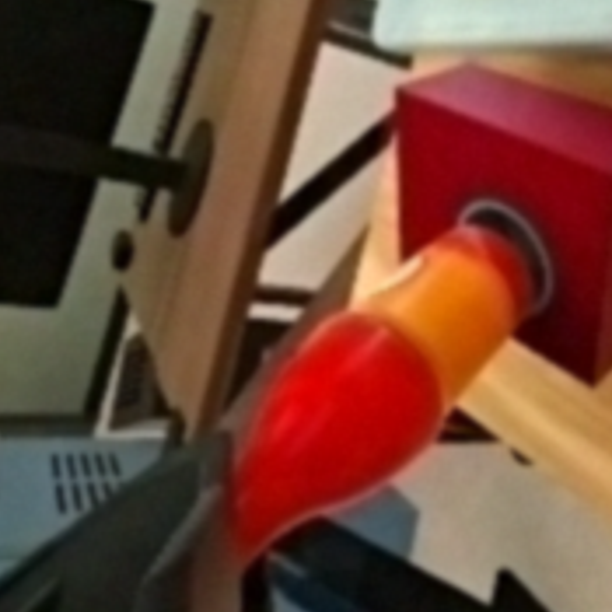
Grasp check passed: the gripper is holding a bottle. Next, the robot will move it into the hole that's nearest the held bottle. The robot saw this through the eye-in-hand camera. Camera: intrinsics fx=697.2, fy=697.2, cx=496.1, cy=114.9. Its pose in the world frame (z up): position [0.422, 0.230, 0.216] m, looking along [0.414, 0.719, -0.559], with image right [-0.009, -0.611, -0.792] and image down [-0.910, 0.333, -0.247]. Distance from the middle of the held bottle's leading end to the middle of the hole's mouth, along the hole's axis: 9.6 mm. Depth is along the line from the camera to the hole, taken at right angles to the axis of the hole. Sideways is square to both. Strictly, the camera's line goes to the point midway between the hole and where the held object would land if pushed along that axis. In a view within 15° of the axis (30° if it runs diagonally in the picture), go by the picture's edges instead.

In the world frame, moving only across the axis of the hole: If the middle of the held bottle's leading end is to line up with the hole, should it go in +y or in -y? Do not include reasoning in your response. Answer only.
+y
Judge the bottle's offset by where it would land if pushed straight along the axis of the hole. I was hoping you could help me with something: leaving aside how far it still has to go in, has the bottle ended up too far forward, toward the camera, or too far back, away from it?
forward
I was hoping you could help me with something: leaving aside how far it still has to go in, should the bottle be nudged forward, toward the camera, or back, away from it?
back
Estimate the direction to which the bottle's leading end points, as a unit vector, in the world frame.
[0.59, 0.25, -0.76]
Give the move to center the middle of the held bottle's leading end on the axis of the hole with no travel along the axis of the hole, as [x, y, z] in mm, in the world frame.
[0.2, 2.9, 0.1]
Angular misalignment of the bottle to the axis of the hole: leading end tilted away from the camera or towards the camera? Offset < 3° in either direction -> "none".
Away
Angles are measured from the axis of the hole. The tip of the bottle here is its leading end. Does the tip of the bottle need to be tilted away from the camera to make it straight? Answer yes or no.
no
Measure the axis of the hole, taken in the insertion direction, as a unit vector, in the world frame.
[0.53, 0.00, -0.85]
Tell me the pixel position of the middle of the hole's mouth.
(501, 259)
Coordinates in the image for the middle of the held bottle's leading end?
(485, 272)
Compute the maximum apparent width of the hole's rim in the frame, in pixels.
114 px
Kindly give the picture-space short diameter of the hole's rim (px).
71 px
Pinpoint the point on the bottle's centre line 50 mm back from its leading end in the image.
(382, 376)
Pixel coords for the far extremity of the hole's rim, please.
(473, 277)
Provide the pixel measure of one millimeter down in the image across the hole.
3.4
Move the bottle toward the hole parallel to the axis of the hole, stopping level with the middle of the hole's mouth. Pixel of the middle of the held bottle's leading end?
(507, 258)
